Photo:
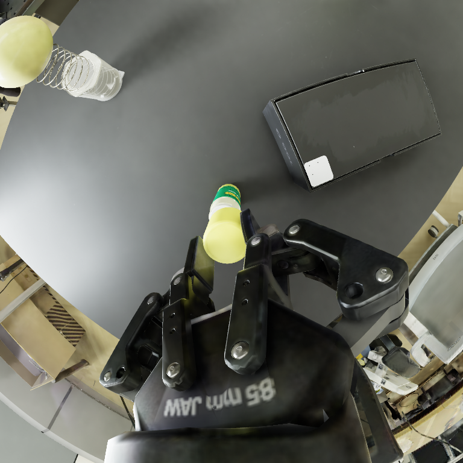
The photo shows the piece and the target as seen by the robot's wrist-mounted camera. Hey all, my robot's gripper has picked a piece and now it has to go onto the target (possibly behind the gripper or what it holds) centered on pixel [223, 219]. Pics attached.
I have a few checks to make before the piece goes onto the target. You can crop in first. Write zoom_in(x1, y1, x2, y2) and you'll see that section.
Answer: zoom_in(170, 170, 270, 270)
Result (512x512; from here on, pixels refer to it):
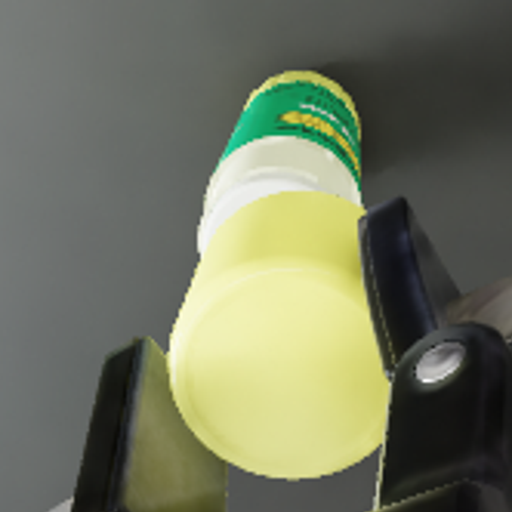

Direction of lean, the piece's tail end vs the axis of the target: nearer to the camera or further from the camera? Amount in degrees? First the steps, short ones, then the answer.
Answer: If it were straight, the piece would be seen about 18° from end-on
It's seen about 21° from end-on
Its tail end leans 21 - 18 = 3° further from the camera, so its leading end points nearer to the camera
=> further, 3°

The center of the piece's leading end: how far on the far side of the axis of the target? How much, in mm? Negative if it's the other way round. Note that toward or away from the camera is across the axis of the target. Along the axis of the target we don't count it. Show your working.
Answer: Leading end at (302, 291), target at (275, 251)
Gap along the axis ≈ 28.3 mm
Pushed straight on, it lands at (308, 238)
Its miss has a component of 18.3 px nearer to the camera
Scale that way ≈ 5.73 px/mm
Offset = 18.3 / 5.73 = 3.2 mm
=> -3.2

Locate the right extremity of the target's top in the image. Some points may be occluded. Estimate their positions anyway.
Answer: (349, 262)

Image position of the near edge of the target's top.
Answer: (286, 179)

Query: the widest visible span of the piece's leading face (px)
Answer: 212 px

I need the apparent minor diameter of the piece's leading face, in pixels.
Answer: 196 px

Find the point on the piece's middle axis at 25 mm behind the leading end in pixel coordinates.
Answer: (290, 362)

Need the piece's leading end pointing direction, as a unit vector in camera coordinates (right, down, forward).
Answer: [0.05, -0.38, 0.92]

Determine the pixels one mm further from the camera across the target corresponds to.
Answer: 5.7

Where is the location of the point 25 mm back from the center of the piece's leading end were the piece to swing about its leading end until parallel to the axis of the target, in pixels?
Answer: (295, 354)

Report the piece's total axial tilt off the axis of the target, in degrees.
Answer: 3°
